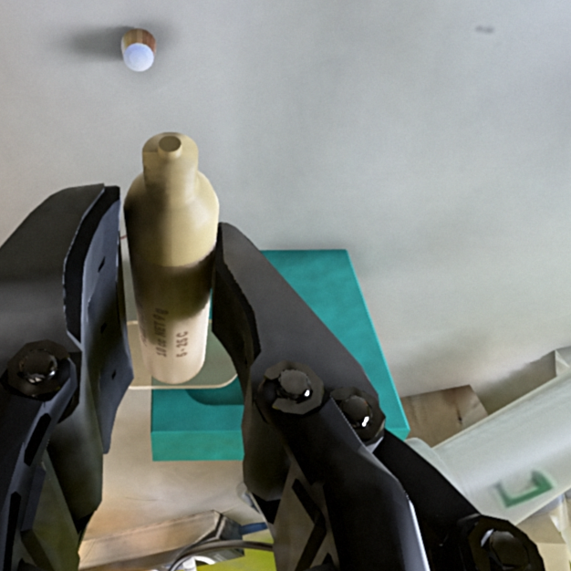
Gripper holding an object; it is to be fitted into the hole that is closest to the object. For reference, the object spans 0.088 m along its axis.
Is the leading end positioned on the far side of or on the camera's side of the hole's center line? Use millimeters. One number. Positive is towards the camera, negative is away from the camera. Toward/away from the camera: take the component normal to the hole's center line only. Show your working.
Leading end at [173, 354], hole at [249, 371]
Gap along the axis ≈ 12.7 mm
Pushed straight in, it lands at [173, 378]
Its miss has a component of 14.5 px towards the camera
Scale that way ≈ 2.77 px/mm
Offset = 14.5 / 2.77 = 5.2 mm
=> +5.2
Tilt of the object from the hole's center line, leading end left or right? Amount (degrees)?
left, 1°
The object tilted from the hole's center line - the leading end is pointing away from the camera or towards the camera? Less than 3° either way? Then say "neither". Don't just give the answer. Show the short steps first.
If it were straight, the object would be seen about 35° from end-on
It's seen about 23° from end-on
Its back end leans 35 - 23 = 12° towards the camera, so its leading end points away from the camera
=> away
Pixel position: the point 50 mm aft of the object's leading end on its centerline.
[171, 264]
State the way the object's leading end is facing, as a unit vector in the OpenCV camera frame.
[0.02, 0.58, 0.81]
